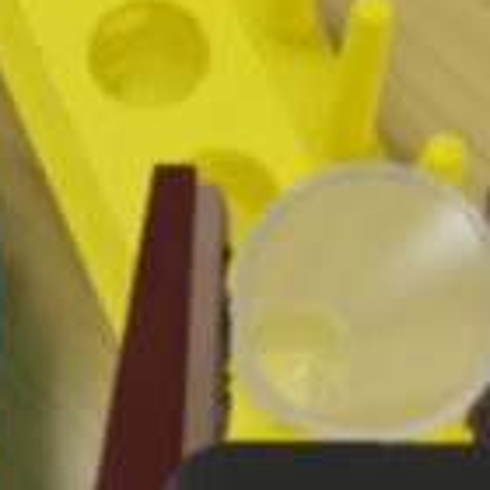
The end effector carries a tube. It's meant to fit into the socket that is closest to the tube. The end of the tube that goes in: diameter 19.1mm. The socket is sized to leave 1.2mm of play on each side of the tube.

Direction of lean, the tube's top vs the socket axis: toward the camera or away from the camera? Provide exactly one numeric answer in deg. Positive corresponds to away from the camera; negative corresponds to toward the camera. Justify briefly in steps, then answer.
If it were straight, the tube would be seen about 16° from end-on
It's seen about 2° from end-on
Its top leans 16 - 2 = 14° toward the camera, so its bottom points away from the camera
So: -14
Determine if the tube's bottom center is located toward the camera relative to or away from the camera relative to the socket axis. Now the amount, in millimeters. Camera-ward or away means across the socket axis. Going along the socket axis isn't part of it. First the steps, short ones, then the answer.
Bottom at [296, 362], socket at [296, 371]
Gap along the axis ≈ 5.3 mm
Pushed straight in, it lands at [294, 371]
Its miss has a component of 0.6 px toward the camera
Scale that way ≈ 5.81 px/mm
Offset = 0.6 / 5.81 = 0.1 mm
So: Toward, 0.1 mm
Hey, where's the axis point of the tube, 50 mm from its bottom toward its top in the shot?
[305, 355]
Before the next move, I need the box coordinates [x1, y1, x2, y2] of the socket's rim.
[231, 309, 361, 434]
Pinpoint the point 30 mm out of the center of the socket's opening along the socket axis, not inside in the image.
[308, 317]
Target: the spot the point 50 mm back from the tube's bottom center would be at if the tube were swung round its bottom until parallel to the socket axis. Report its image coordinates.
[317, 264]
